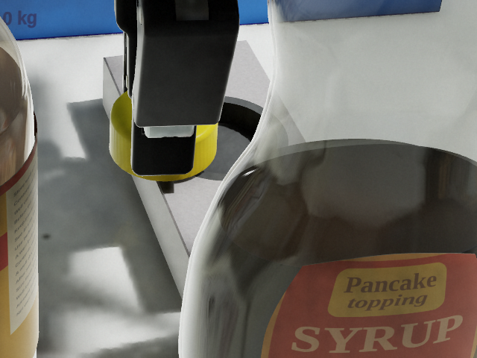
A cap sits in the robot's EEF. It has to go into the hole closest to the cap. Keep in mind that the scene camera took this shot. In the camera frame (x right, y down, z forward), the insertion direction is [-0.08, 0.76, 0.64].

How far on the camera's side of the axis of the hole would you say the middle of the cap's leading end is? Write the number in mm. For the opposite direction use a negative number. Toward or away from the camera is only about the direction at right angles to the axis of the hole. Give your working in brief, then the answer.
Lower end at (163, 147), hole at (220, 136)
Gap along the axis ≈ 1.0 mm
Pushed straight in, it lands at (162, 149)
Its miss has a component of 17.3 px toward the camera
Scale that way ≈ 1.66 px/mm
Offset = 17.3 / 1.66 = 10.4 mm
Answer: +10.4
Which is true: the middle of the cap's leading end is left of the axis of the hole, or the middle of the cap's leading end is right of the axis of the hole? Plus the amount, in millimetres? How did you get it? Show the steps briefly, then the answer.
Lower end at (163, 147), hole at (220, 136)
Gap along the axis ≈ 1.0 mm
Pushed straight in, it lands at (162, 149)
Its miss has a component of 56.4 px left
Scale that way ≈ 2.66 px/mm
Offset = 56.4 / 2.66 = 21.2 mm
Answer: Left, 21.2 mm
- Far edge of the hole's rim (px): (221, 102)
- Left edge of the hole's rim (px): (162, 132)
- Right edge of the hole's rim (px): (277, 140)
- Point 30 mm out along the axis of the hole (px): (226, 71)
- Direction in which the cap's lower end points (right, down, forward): [-0.05, 0.76, 0.64]
